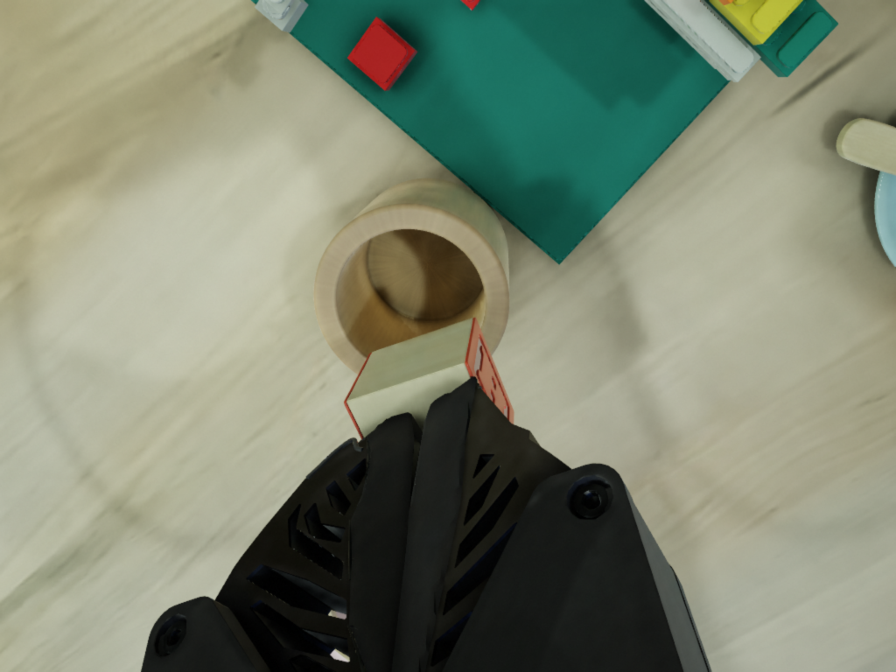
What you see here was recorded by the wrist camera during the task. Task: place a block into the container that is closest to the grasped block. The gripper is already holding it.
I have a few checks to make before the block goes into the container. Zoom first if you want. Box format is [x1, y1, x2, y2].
[230, 110, 670, 550]
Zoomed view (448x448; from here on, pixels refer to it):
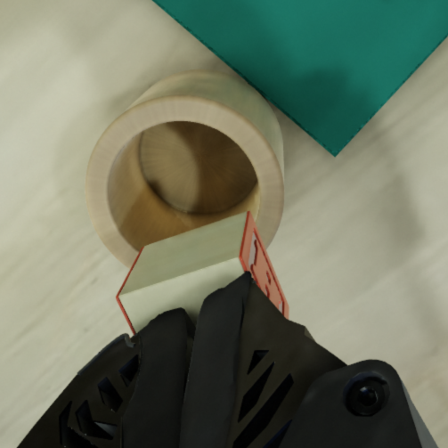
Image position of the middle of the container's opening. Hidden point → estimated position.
(183,197)
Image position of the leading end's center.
(216,276)
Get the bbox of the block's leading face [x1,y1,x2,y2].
[141, 209, 289, 338]
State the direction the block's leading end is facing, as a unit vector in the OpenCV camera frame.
[0.10, -0.37, 0.92]
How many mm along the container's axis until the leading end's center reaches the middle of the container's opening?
24.7 mm
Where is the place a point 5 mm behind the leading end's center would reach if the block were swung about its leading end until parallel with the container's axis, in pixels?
(214,285)
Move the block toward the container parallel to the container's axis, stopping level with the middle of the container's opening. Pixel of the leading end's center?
(223,242)
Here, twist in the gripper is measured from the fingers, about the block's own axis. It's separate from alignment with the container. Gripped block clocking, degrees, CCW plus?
-4°
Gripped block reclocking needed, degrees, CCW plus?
+4°
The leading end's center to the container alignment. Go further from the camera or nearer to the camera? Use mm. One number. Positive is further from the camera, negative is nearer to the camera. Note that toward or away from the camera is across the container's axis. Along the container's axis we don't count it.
-9.9
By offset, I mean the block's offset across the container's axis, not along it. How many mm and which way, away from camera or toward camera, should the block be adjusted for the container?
9.9 mm toward the camera.
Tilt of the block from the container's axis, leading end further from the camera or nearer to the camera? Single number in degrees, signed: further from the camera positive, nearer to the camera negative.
-2
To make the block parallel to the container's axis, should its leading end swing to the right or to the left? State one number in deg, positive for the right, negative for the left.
-1
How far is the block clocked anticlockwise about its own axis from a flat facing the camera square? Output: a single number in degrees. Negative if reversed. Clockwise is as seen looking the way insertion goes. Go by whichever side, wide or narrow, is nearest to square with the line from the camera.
+35
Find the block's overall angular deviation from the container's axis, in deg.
2°
